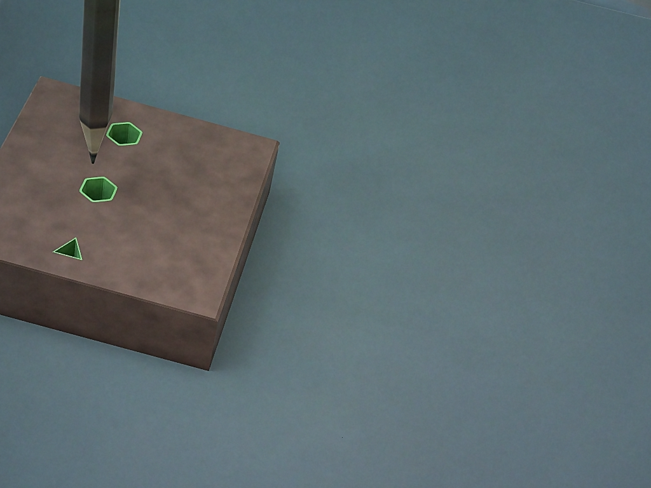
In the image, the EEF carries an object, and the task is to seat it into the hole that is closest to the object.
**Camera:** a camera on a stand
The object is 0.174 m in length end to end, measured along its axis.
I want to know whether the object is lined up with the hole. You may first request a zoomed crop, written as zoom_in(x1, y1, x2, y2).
zoom_in(0, 60, 180, 240)
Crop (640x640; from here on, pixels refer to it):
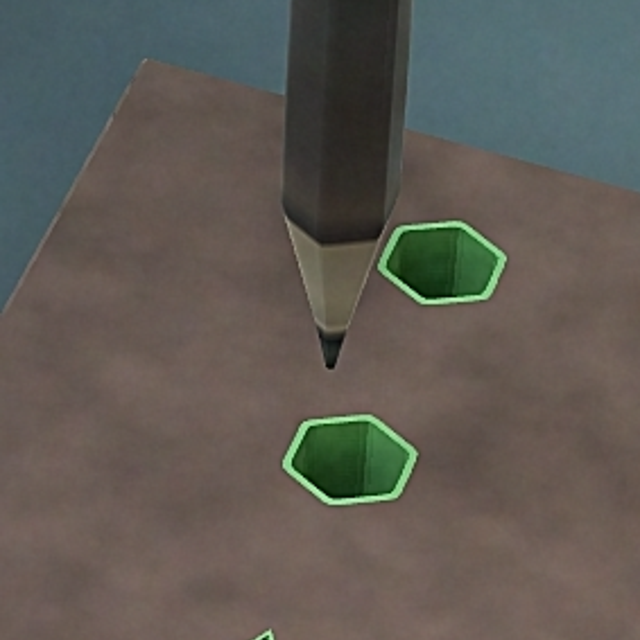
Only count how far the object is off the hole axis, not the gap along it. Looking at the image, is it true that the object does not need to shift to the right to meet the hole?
No
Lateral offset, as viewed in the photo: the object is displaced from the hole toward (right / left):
Left
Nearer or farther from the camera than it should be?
farther
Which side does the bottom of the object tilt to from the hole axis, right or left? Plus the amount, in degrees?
0°
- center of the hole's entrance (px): (350, 459)
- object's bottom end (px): (330, 366)
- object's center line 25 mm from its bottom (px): (347, 73)
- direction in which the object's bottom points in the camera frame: [-0.16, 0.66, 0.73]
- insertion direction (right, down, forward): [-0.17, 0.66, 0.73]
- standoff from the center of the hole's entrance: 7.8 mm
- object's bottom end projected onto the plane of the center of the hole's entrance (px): (324, 450)
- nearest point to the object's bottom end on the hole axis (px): (356, 375)
